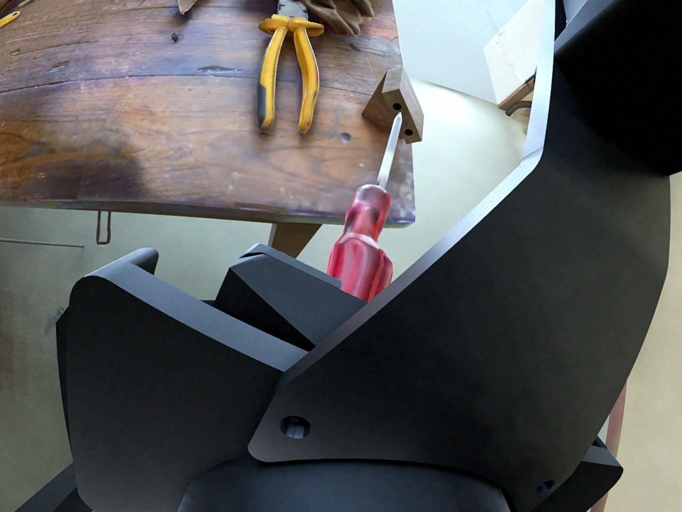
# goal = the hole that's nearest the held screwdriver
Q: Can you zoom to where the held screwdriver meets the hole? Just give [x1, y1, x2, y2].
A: [340, 70, 440, 170]
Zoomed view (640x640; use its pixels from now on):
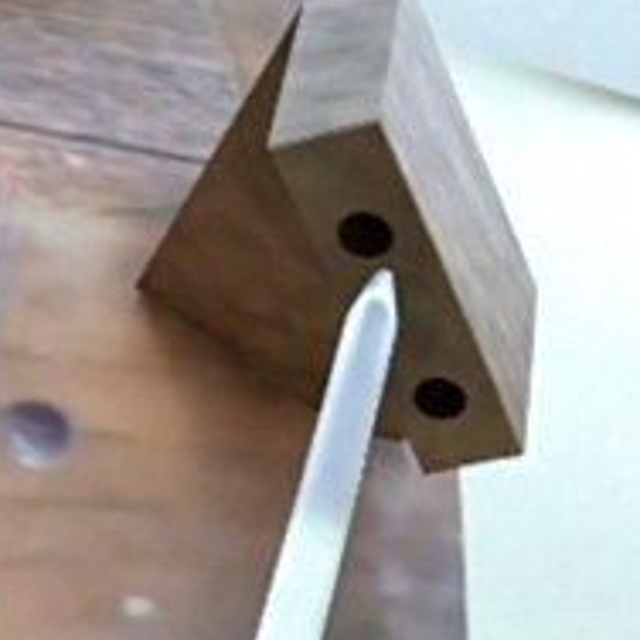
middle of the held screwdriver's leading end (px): (384, 278)
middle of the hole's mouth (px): (365, 235)
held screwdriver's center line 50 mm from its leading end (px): (315, 503)
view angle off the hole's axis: 34.3 degrees
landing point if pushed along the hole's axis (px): (387, 255)
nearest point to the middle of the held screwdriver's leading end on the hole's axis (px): (361, 257)
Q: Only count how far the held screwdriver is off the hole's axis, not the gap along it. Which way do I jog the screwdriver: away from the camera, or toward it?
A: toward
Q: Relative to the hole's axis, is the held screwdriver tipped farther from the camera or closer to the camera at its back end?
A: closer
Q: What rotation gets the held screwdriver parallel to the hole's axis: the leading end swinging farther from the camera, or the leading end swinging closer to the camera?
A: closer
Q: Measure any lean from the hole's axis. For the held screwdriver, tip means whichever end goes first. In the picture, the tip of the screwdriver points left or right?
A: right
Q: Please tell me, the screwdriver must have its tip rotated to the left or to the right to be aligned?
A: To the left.
